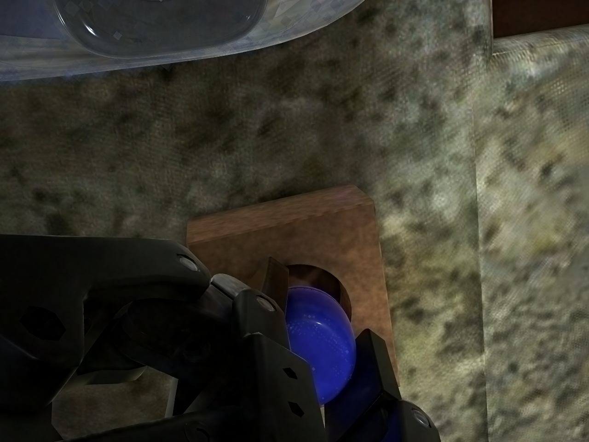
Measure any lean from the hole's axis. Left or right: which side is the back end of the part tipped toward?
Left
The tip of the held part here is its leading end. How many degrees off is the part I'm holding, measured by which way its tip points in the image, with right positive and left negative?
7.9°
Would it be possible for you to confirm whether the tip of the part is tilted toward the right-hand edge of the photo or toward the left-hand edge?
It is tilted toward the right-hand edge.
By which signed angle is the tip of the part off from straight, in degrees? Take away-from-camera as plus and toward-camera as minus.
+7.8°
